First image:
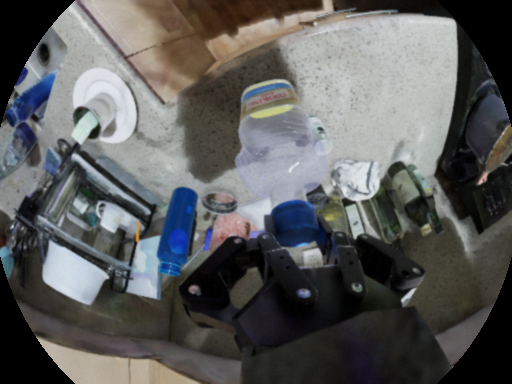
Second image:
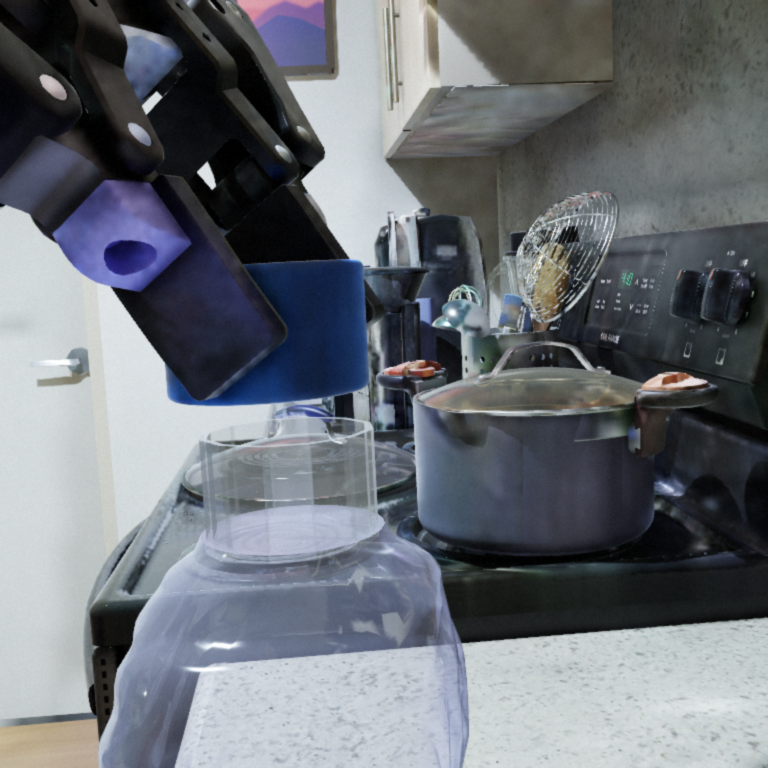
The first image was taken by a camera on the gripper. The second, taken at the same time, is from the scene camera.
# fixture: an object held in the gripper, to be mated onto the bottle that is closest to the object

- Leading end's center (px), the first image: x=292, y=212
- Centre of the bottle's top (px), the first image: x=289, y=208
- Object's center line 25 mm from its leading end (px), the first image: x=295, y=237
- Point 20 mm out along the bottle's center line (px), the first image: x=291, y=226
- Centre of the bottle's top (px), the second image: x=286, y=430
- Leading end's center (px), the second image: x=269, y=393
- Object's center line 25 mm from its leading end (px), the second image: x=261, y=273
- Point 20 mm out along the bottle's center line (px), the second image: x=280, y=334
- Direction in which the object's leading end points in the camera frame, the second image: [0.05, 0.99, 0.11]
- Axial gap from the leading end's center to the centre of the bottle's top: 7.6 mm
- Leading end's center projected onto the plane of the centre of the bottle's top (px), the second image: x=272, y=429
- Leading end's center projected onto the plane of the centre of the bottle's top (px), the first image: x=291, y=205
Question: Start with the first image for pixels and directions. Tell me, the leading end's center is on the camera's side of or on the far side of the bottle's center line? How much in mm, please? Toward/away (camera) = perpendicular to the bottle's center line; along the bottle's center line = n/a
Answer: Camera's side, 3.7 mm
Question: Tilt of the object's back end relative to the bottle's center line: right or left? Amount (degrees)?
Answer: Right, 1°
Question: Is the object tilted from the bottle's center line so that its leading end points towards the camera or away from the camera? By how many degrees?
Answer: 0°
